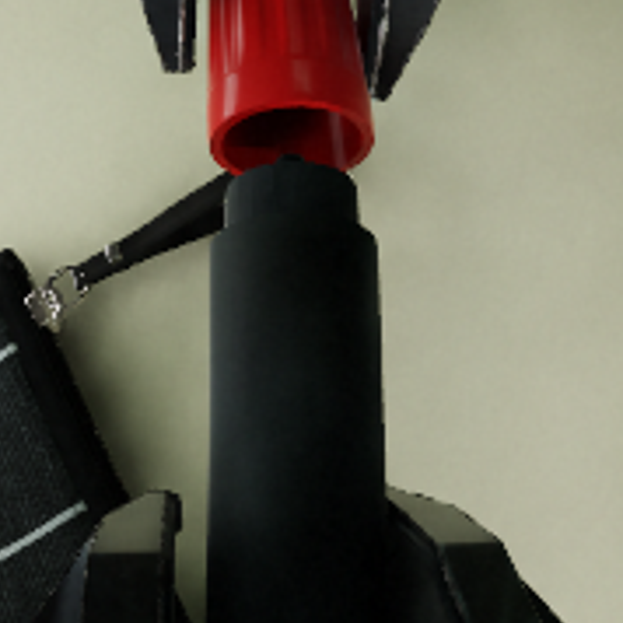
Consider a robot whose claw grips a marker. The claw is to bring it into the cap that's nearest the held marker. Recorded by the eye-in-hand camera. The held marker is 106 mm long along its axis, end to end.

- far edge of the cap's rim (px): (294,179)
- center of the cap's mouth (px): (292,145)
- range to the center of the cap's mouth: 11.3 cm
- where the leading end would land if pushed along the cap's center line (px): (289,152)
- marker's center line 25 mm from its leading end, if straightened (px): (302,357)

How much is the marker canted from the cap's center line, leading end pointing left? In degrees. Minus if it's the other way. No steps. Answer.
-2

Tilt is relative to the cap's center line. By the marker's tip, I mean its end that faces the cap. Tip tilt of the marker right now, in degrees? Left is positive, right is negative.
-2°

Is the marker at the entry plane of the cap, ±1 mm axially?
yes
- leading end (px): (290,155)
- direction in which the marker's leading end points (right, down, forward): [0.03, -0.95, 0.32]
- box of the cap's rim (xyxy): [220, 106, 362, 179]
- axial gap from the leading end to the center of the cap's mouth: 0.4 mm

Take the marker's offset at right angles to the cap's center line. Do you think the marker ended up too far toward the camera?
No

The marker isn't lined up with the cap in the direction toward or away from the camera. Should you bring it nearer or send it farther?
Nearer

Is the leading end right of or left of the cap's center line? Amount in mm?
0.3 mm left
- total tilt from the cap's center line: 2°
